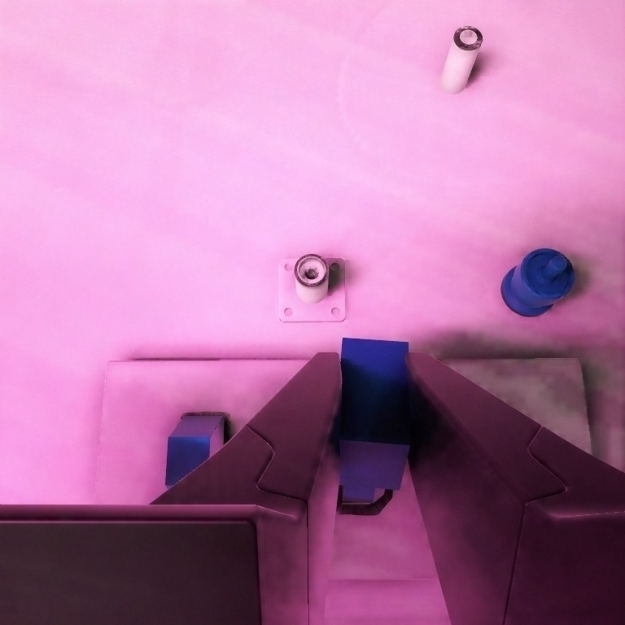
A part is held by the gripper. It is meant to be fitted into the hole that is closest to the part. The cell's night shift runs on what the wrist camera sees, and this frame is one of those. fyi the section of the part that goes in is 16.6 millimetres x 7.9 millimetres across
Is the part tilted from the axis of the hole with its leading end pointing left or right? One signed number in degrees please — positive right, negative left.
0
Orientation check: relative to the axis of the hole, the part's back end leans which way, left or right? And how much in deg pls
0°
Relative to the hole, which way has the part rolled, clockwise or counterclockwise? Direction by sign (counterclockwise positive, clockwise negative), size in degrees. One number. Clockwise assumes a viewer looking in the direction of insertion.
-5
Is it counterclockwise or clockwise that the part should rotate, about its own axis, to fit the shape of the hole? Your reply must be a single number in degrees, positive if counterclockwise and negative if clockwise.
5
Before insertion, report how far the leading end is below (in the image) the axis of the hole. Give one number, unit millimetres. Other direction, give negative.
0
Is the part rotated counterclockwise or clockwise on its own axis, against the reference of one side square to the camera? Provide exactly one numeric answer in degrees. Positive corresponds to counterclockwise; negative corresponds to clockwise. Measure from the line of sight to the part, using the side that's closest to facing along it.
4
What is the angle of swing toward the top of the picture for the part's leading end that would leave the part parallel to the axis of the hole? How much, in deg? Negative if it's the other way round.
27
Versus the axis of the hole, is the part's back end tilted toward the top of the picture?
yes
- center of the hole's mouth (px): (362, 463)
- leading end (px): (364, 463)
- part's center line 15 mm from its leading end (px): (369, 423)
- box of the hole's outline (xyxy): [340, 423, 383, 504]
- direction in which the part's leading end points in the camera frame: [0.01, 0.67, 0.74]
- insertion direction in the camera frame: [0.01, 0.26, 0.96]
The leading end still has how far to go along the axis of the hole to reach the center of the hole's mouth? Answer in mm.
Unclear when looking along the axis: roughly 7 to 22 mm. A side view would settle it.
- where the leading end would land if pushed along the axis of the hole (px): (358, 465)
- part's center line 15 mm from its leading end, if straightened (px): (371, 461)
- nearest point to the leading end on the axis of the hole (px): (368, 461)
